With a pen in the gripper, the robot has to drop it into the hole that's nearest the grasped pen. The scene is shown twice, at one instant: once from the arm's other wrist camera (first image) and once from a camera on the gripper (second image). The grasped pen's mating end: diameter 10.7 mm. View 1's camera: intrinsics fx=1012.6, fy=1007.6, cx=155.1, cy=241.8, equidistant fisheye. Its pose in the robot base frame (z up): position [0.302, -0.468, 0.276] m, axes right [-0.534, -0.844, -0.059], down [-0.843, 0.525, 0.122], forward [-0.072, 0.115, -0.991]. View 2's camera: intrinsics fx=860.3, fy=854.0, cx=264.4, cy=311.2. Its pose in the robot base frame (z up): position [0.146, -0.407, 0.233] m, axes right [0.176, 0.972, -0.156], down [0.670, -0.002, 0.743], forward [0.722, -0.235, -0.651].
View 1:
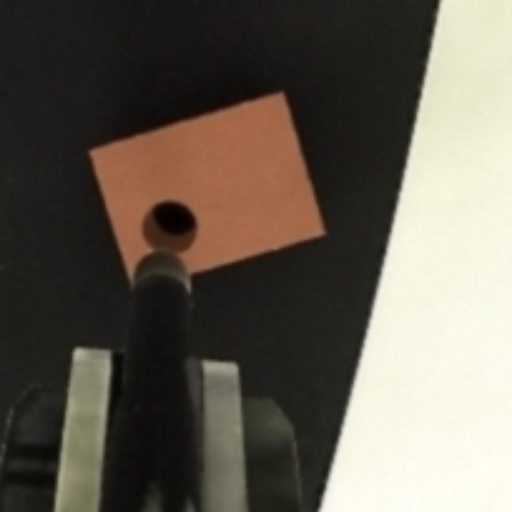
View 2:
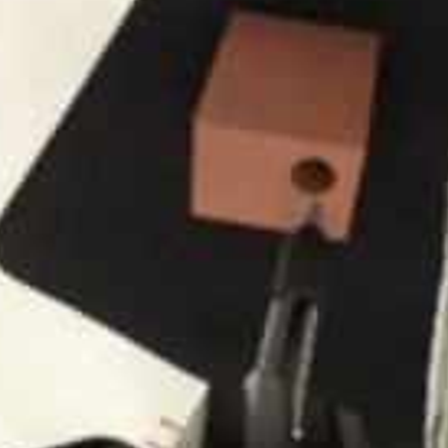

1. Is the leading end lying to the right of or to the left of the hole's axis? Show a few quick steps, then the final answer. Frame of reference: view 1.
Leading end at [162, 255], hole at [169, 228]
Gap along the axis ≈ 14.2 mm
Pushed straight in, it lands at [165, 246]
Its miss has a component of 3.8 px to the left
Scale that way ≈ 4.6 px/mm
Offset = 3.8 / 4.6 = 0.8 mm
=> Left
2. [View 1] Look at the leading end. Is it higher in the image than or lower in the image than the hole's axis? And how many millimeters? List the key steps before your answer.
Leading end at [162, 255], hole at [169, 228]
Gap along the axis ≈ 14.2 mm
Pushed straight in, it lands at [165, 246]
Its miss has a component of 18.5 px toward the bottom of the picture
Scale that way ≈ 4.55 px/mm
Offset = 18.5 / 4.55 = 4.1 mm
=> Lower, 4.1 mm
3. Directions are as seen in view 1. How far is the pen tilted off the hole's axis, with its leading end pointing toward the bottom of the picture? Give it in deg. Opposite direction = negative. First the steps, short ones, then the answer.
Leading end at [162, 255]
50 mm back along its center line: [159, 326]
If it were straight, that would be at [145, 299]
The difference has a component of 27.2 px toward the bottom of the picture
At about 6.29 px/mm, that's 27.2 / 6.29 = 4.3 mm
Its tail end leans asin(4.3 / 50) = 5° that way, so its leading end points toward the top of the picture
=> -5
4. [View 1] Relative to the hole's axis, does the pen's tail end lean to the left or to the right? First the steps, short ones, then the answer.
Leading end at [162, 255]
50 mm back along its center line: [159, 326]
If it were straight, that would be at [145, 299]
The difference has a component of 13.3 px to the right
At about 6.43 px/mm, that's 13.3 / 6.43 = 2.1 mm
Its tail end leans asin(2.1 / 50) = 2° that way, so its leading end points to the left
=> Right
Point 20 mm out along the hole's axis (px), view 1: [165, 239]
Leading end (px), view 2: [316, 203]
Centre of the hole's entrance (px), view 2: [313, 176]
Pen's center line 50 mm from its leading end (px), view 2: [287, 344]
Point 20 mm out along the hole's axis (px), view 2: [303, 228]
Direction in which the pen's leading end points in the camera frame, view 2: [0.16, -0.68, 0.72]
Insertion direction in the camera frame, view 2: [0.16, -0.74, 0.65]
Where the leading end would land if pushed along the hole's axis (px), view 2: [322, 167]
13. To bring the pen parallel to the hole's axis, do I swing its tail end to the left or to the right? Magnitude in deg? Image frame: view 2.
Right, 1°
